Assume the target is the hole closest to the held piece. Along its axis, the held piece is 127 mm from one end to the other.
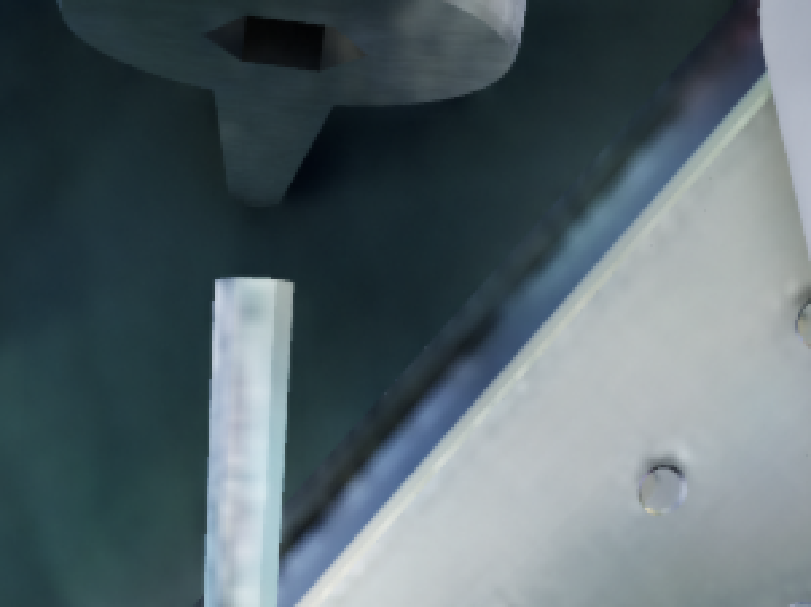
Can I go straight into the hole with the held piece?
No. Swing the held piece's back end 4° left, pivoting on its leading end. Then slide it straight in.
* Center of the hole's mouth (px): x=285, y=45
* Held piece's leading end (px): x=254, y=280
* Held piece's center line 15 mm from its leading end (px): x=244, y=495
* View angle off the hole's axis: 75°
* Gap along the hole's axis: 14.9 mm
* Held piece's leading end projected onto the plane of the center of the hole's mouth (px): x=281, y=46
